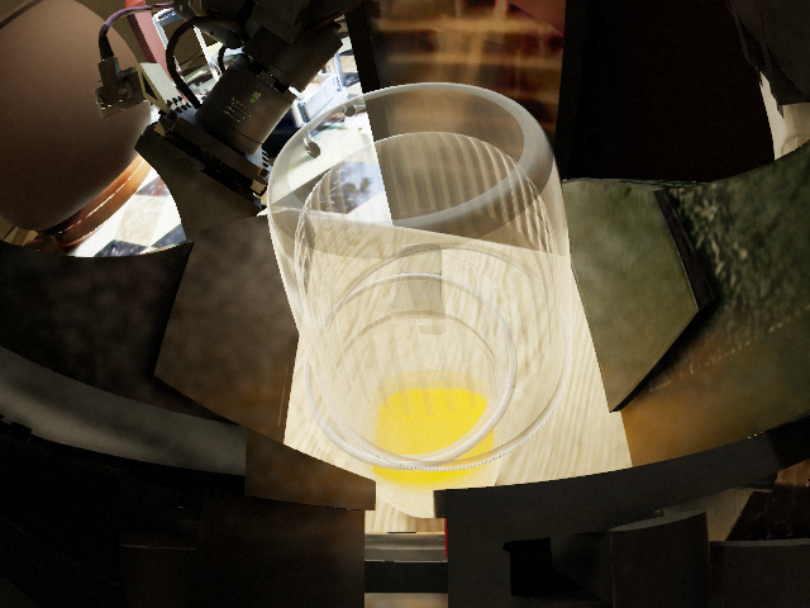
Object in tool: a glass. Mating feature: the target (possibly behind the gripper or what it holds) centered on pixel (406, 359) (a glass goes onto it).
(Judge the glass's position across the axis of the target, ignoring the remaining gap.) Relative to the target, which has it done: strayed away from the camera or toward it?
away
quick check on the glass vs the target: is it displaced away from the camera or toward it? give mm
away from the camera, 2.3 mm
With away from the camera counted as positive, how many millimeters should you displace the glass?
-2.3 mm
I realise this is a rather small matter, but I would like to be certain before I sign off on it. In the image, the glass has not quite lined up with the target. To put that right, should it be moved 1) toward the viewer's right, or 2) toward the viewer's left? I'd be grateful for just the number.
2
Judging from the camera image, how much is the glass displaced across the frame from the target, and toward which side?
12.9 mm toward the right
